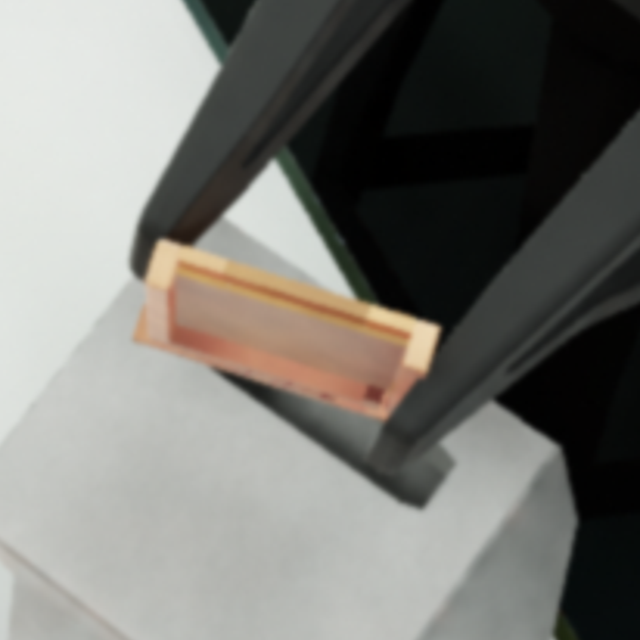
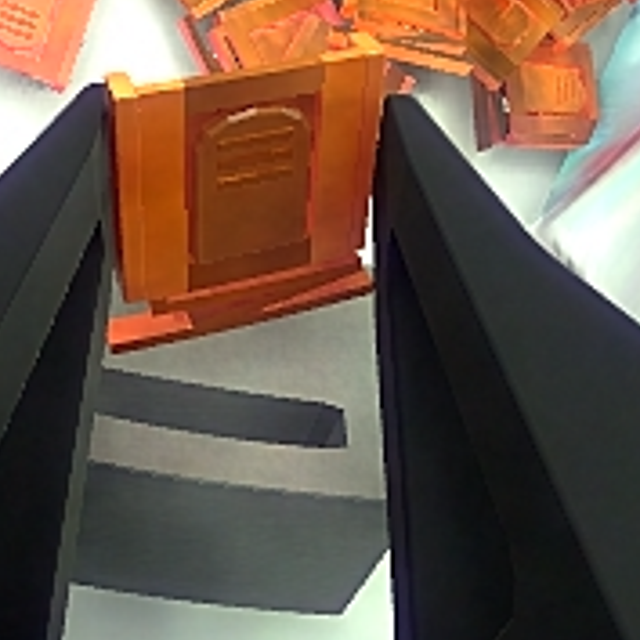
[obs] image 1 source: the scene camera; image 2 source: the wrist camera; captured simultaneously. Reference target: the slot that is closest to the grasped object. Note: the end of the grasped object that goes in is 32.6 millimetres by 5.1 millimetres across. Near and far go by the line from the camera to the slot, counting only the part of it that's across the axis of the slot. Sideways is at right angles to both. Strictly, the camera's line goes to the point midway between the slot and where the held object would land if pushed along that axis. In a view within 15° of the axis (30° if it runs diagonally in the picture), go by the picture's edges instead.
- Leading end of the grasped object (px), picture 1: (280, 369)
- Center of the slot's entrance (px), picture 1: (313, 396)
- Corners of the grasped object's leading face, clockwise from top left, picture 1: (143, 306), (429, 396), (418, 432), (132, 341)
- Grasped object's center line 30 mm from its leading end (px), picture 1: (290, 315)
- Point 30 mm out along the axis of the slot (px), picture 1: (273, 312)
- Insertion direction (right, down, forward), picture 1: [0.18, 0.43, 0.88]
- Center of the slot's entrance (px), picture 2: (210, 410)
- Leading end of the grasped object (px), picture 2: (241, 315)
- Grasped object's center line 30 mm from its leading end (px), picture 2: (247, 113)
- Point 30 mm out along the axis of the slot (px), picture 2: (272, 247)
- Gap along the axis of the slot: 1.6 cm
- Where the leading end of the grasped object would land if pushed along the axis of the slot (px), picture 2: (209, 397)
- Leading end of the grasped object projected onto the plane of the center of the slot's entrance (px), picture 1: (301, 412)
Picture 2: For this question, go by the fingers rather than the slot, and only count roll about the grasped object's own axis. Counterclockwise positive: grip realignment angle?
-21°
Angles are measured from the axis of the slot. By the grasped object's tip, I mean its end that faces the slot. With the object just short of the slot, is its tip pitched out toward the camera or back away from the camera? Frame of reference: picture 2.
Back away from the camera
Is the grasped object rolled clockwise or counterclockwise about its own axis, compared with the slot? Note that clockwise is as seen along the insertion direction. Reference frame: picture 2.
Counterclockwise
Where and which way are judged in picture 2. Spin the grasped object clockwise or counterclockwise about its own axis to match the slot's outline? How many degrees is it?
Clockwise, 20°
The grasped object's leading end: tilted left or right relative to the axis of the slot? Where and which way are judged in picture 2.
Right
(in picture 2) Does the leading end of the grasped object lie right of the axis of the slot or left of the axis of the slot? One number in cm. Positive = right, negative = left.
-0.1
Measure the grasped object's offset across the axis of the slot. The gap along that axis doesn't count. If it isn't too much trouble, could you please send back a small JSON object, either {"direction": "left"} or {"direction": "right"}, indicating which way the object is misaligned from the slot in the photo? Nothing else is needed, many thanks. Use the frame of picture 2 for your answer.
{"direction": "left"}
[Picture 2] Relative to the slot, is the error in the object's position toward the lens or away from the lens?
Away from the lens
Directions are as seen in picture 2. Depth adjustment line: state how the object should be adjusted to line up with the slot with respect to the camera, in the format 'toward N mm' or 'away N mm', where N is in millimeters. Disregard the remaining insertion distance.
toward 2 mm
